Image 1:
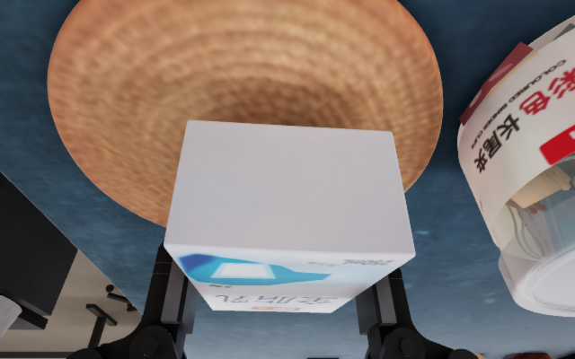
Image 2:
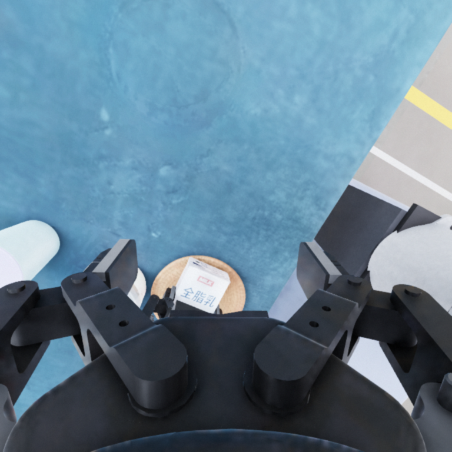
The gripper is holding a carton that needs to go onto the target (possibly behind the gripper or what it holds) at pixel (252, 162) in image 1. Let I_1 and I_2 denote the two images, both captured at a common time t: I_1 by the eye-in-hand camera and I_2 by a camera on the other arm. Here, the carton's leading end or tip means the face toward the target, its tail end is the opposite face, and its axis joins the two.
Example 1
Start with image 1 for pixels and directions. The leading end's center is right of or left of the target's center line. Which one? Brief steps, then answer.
Leading end at [280, 200], target at [252, 162]
Gap along the axis ≈ 9.2 mm
Pushed straight on, it lands at [280, 184]
Its miss has a component of 28.5 px right
Scale that way ≈ 2.26 px/mm
Offset = 28.5 / 2.26 = 12.6 mm
So: Right
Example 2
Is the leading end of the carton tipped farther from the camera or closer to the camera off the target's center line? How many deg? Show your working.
If it were straight, the carton would be seen about 56° from end-on
It's seen about 64° from end-on
Its tail end leans 64 - 56 = 8° farther from the camera, so its leading end points closer to the camera
So: Closer, 8 deg
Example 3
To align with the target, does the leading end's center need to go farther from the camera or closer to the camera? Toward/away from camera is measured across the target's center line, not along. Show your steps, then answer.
Image 1: leading end at [280, 200], target at [252, 162]
Image 2: leading end at [194, 293], target at [197, 300]
Let g be the gap along the axis, d the offset away from image 1's camera, and s the offset to the right in image 1
s ≈ 12.6 mm
In image 1 it looks 16.0 mm out along the axis: 0.76 g + 0.65 d - 0.04 s = 16.0
In image 2 it looks -9.6 mm out along the axis: 0.57 g - 0.78 d - 0.27 s = -9.6
Solving: g = 9.2 mm, d = 14.7 mm
So: Closer
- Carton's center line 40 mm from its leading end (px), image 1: [279, 294]
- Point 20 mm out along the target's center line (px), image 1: [250, 201]
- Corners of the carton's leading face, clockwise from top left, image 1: [186, 118], [393, 130], [327, 242], [219, 238]
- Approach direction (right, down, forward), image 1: [-0.01, -0.79, 0.61]
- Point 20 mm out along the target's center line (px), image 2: [197, 307]
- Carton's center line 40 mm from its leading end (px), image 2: [193, 306]
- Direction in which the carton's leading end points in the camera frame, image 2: [-0.10, -0.22, 0.97]
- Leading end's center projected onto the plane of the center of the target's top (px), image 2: [194, 290]
